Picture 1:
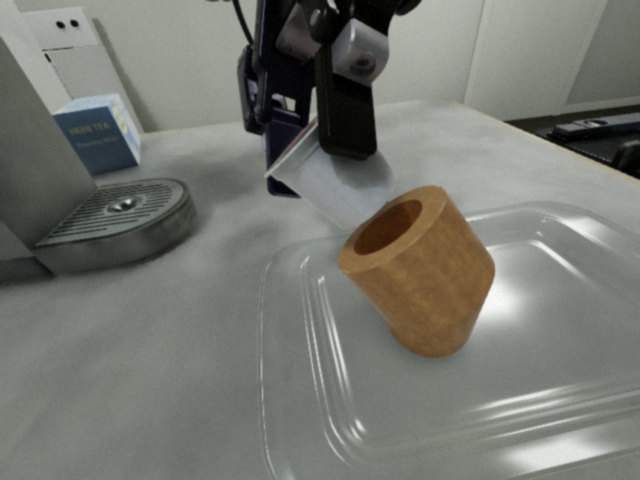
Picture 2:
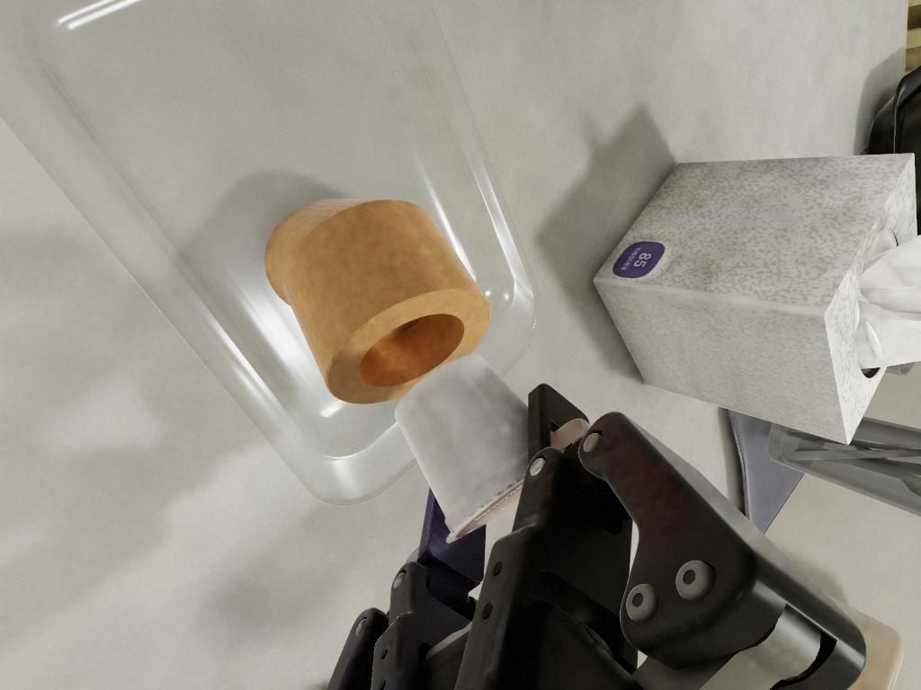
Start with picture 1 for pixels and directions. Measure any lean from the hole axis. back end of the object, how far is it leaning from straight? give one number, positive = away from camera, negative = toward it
-6.1°
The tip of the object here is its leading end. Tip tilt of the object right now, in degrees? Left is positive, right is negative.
-4.0°
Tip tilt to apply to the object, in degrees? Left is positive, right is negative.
+4.0°
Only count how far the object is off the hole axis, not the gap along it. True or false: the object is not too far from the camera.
True
